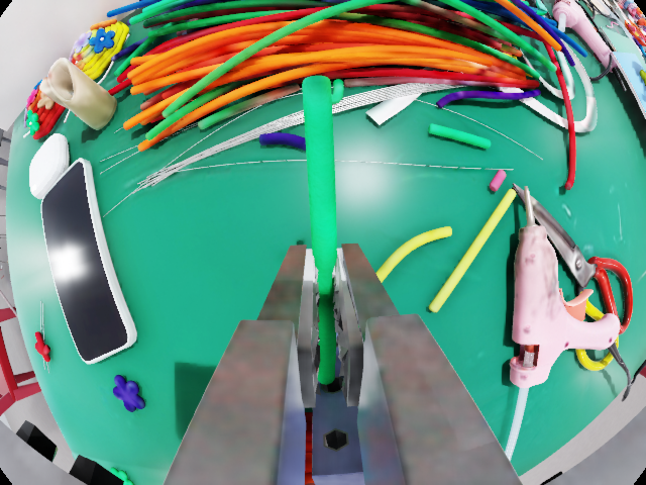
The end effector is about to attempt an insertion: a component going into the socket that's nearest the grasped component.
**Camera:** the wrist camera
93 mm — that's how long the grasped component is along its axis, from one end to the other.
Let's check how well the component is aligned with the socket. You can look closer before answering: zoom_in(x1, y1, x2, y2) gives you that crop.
zoom_in(290, 300, 400, 410)
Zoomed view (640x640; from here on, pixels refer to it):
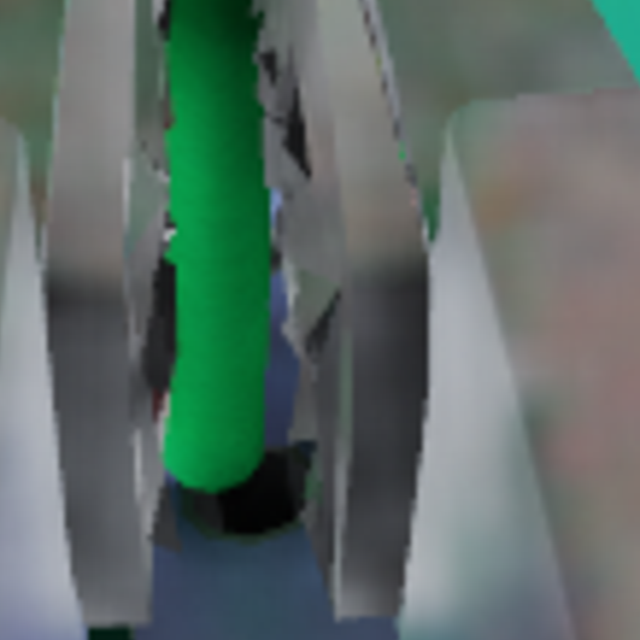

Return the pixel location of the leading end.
(212, 463)

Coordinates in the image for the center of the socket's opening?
(250, 491)

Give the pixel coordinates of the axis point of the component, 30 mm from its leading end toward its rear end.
(200, 99)

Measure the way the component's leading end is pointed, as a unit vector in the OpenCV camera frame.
[0.03, 0.91, 0.41]

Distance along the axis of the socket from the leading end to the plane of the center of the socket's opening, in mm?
2.6 mm

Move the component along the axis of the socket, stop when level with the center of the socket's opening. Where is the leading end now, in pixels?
(217, 489)

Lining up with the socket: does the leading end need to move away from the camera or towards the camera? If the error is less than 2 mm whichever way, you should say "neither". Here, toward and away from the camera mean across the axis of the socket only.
neither

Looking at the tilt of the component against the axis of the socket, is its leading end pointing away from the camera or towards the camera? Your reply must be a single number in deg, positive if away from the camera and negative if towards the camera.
4.6

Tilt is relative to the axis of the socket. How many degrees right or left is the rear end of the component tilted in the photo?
4.4° right.
